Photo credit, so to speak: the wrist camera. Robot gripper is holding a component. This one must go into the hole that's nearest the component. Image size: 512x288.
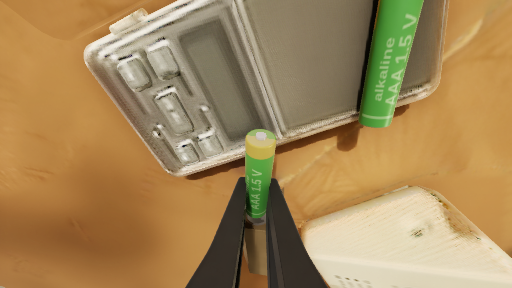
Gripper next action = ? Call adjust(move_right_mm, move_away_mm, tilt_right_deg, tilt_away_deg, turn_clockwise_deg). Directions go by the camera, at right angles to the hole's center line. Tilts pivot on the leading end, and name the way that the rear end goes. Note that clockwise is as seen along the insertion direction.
adjust(0.6, 3.5, -5, 11, 0)
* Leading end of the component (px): (256, 208)
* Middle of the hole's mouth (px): (257, 213)
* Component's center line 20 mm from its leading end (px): (257, 182)
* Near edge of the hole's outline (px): (258, 223)
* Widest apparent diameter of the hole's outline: 23 px
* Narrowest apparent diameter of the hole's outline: 18 px
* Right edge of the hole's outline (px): (269, 212)
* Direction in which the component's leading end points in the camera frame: [-0.04, 0.76, 0.64]
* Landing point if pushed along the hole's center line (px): (257, 219)
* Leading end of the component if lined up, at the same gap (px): (256, 203)
